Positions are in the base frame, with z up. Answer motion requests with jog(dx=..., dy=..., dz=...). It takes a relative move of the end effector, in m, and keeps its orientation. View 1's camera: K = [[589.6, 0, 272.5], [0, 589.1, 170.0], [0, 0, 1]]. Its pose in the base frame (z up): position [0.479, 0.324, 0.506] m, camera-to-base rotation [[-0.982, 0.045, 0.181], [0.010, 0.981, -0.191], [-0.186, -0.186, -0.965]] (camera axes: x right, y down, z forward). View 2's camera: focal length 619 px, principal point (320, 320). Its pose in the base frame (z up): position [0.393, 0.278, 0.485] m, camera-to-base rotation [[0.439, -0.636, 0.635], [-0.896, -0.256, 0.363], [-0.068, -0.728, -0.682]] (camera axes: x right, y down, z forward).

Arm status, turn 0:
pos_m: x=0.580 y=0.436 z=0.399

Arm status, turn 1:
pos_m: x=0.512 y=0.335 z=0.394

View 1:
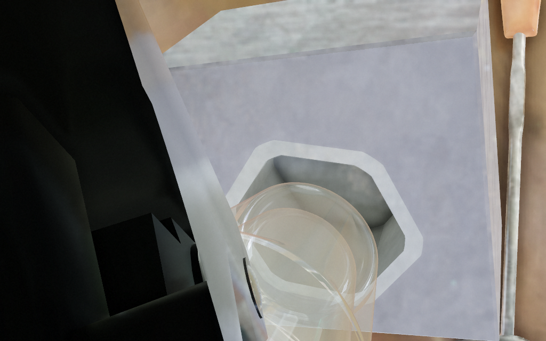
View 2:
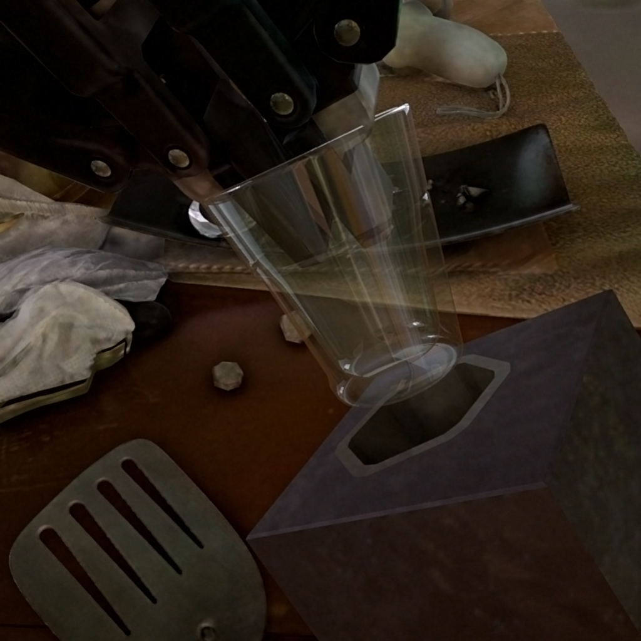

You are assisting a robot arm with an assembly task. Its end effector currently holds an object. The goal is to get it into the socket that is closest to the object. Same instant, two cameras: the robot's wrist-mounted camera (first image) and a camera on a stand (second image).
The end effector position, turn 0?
x=0.580 y=0.436 z=0.399

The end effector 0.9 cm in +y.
jog(dx=0.000, dy=0.009, dz=0.000)
